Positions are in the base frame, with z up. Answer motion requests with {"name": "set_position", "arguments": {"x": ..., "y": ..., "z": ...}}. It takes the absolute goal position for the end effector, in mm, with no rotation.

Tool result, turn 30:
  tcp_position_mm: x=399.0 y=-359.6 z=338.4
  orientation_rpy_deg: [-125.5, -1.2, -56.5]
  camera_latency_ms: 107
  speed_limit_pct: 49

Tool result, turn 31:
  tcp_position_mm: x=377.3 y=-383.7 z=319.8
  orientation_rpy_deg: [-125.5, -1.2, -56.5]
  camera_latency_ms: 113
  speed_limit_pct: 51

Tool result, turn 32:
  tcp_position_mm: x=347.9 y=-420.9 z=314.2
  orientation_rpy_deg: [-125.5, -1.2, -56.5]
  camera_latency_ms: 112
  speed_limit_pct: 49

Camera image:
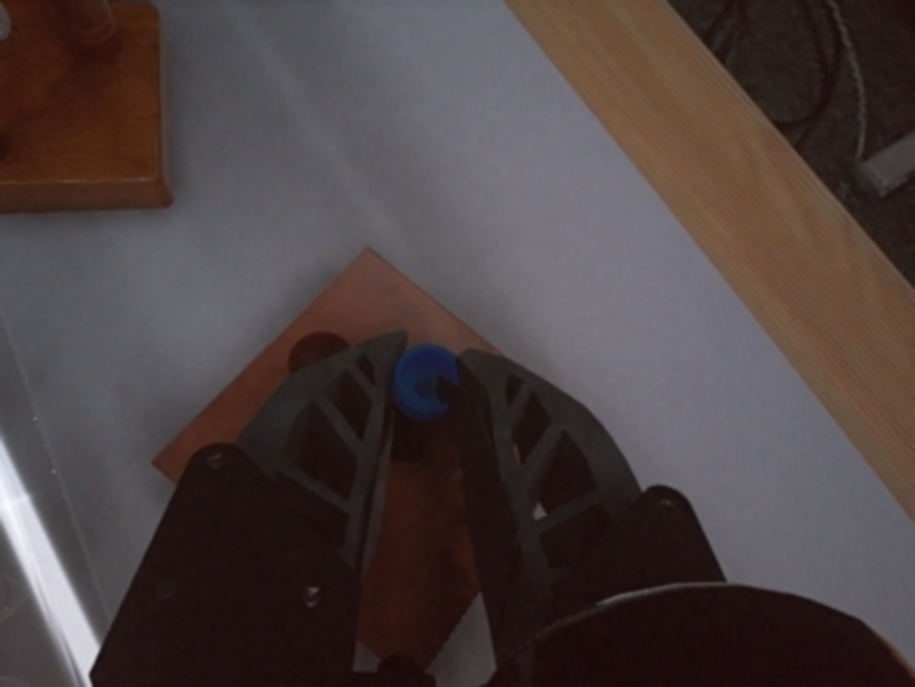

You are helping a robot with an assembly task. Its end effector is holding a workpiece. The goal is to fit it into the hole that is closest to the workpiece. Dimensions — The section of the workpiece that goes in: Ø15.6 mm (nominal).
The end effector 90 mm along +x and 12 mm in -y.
{"name": "set_position", "arguments": {"x": 437.9, "y": -432.9, "z": 314.2}}

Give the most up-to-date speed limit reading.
49%
